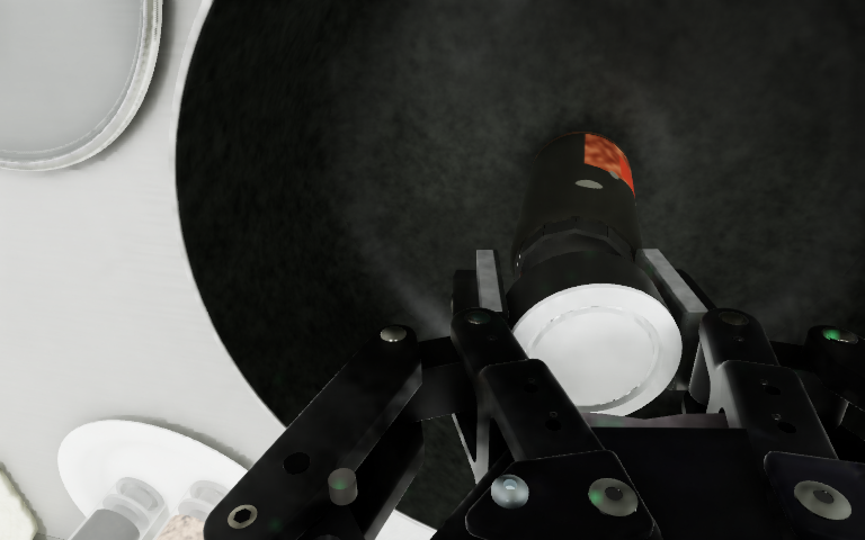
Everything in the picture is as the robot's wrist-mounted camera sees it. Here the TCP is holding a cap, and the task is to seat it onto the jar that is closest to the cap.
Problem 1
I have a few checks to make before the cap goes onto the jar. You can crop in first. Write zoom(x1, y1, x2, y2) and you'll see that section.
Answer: zoom(440, 140, 760, 460)
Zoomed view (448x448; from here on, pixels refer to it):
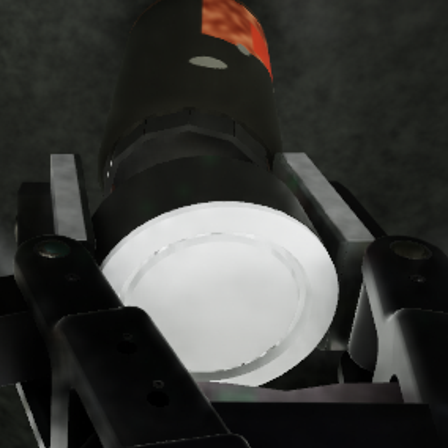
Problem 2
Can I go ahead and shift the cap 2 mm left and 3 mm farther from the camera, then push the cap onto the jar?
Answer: Not yet. Tilt the cap's tail end 12 degrees left, pivoting on its leading end. Then make that move, and push it straight on.
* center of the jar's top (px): [186, 198]
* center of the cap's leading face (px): [192, 251]
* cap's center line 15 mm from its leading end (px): [209, 303]
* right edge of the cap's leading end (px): [306, 244]
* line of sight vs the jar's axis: 33 degrees
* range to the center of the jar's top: 17.0 cm
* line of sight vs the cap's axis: 38 degrees
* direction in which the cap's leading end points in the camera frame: [0.03, -0.51, 0.86]
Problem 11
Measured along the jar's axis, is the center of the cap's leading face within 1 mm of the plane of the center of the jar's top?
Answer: no
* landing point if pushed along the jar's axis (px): [194, 185]
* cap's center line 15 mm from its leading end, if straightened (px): [190, 303]
